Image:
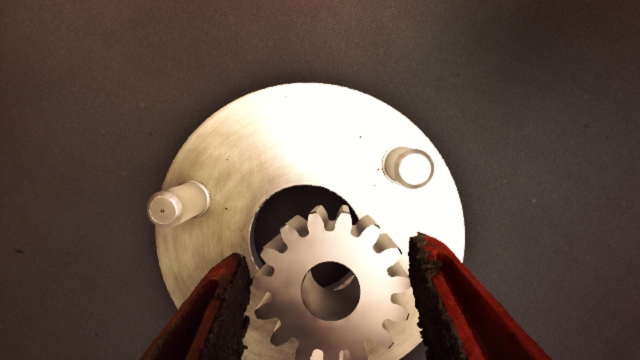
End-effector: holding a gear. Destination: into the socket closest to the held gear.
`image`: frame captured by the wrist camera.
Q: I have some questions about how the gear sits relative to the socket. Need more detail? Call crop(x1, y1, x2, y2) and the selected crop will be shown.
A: crop(190, 50, 500, 360)
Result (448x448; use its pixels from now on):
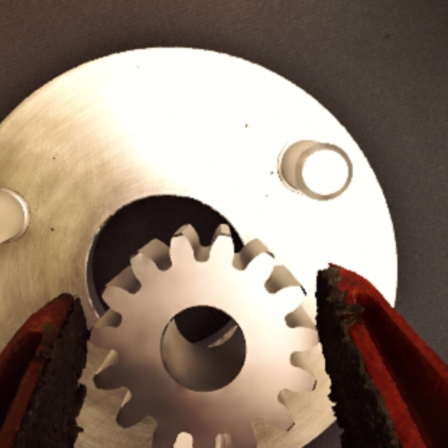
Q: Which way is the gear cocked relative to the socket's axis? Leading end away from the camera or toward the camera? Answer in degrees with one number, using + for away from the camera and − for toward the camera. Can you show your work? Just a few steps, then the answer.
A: If it were straight, the gear would be seen about 21° from end-on
It's seen about 14° from end-on
Its tail end leans 21 - 14 = 7° toward the camera, so its leading end points away from the camera
Final answer: 7
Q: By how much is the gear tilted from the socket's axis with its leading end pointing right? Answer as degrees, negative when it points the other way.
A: 1
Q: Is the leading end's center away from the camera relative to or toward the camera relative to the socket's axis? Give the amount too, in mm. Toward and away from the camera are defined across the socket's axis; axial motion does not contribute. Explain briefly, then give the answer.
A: Leading end at (206, 314), socket at (167, 277)
Gap along the axis ≈ 36.3 mm
Pushed straight in, it lands at (209, 270)
Its miss has a component of 15.9 px toward the camera
Scale that way ≈ 3.19 px/mm
Offset = 15.9 / 3.19 = 5.0 mm
Final answer: 5.0 mm toward
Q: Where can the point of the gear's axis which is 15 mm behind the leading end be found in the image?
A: (204, 332)
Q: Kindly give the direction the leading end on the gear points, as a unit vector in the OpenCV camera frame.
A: [0.06, 0.00, 1.00]
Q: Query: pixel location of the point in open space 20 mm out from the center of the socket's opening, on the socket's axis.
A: (159, 299)
